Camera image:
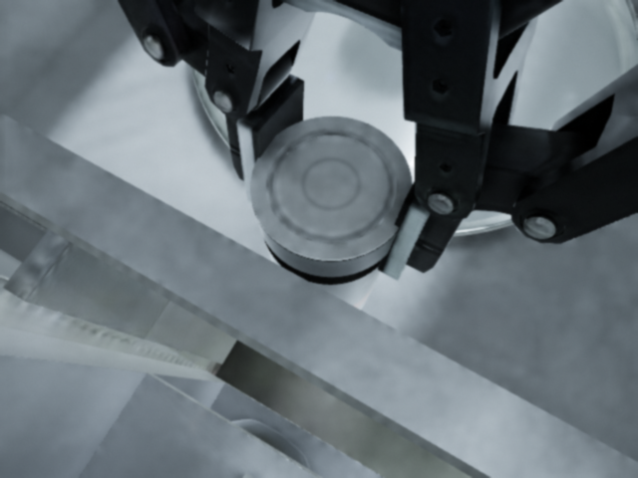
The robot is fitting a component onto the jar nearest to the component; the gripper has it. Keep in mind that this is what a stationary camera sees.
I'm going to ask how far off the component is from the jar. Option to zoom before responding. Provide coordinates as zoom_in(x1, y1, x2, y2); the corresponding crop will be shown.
zoom_in(240, 110, 460, 330)
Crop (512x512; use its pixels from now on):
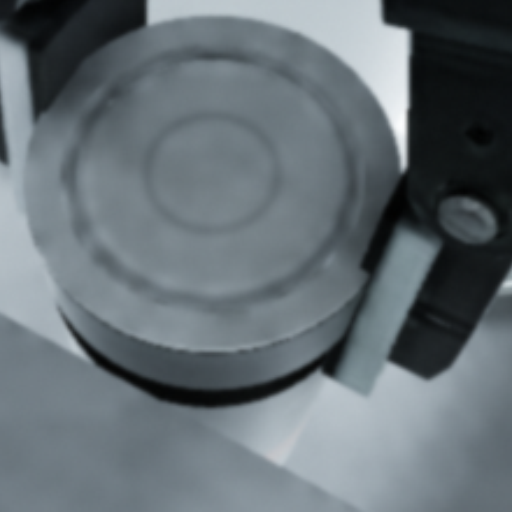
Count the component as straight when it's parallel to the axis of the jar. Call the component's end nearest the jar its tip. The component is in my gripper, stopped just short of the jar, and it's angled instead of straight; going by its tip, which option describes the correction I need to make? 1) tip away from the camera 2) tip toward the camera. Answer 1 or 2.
1
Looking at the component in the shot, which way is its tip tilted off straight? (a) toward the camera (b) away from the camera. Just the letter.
a
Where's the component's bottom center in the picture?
[211, 224]
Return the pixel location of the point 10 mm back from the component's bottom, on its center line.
[212, 184]
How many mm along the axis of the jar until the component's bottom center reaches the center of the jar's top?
8.5 mm
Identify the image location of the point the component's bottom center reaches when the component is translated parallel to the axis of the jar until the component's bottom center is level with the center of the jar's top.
[210, 250]
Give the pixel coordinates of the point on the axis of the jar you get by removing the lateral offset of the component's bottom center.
[211, 223]
